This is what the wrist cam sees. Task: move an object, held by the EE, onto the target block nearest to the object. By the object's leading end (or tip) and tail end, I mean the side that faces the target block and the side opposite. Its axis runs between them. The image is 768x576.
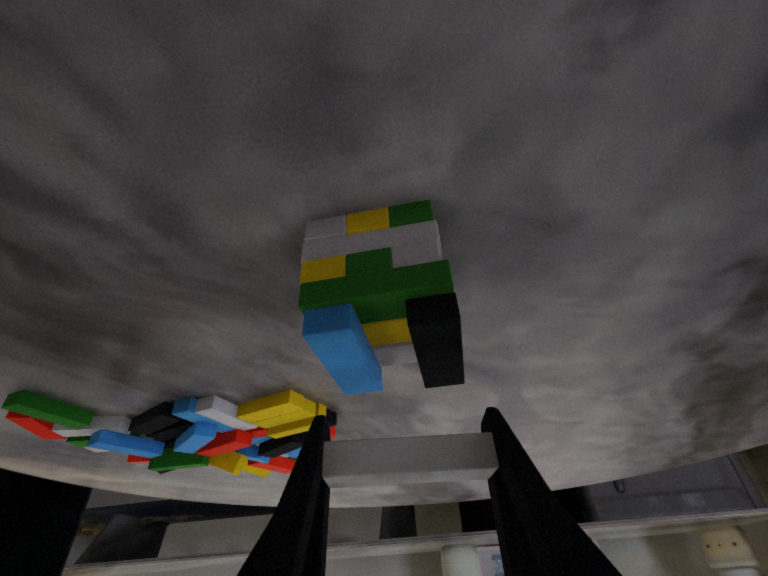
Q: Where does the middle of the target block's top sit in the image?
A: (389, 333)

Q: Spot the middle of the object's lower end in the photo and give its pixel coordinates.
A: (407, 443)

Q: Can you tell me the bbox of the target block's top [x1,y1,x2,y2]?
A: [361, 318, 416, 347]

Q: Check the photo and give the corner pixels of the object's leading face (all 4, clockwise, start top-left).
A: (323, 440), (492, 431), (482, 446), (330, 454)

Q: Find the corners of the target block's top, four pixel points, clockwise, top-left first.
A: (361, 324), (410, 318), (416, 341), (371, 347)

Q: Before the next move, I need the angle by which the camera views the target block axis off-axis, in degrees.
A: 60

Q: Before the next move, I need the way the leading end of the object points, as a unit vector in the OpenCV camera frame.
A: [-0.05, -0.80, 0.60]

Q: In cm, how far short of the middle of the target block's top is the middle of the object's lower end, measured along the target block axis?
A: 3.82 cm

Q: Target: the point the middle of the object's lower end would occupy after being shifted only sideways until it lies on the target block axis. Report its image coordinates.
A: (396, 440)

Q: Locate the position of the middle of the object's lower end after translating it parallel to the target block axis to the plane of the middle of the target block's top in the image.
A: (398, 338)

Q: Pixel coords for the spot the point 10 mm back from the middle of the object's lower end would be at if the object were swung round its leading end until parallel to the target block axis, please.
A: (409, 478)

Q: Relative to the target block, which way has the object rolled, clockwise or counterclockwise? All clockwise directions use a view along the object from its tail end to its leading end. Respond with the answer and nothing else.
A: clockwise

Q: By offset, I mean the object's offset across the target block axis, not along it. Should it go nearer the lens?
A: Yes

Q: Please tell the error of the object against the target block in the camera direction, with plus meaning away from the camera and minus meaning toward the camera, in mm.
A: +4.4 mm

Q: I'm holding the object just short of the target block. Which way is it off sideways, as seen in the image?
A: Right.

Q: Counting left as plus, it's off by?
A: -3.2 mm
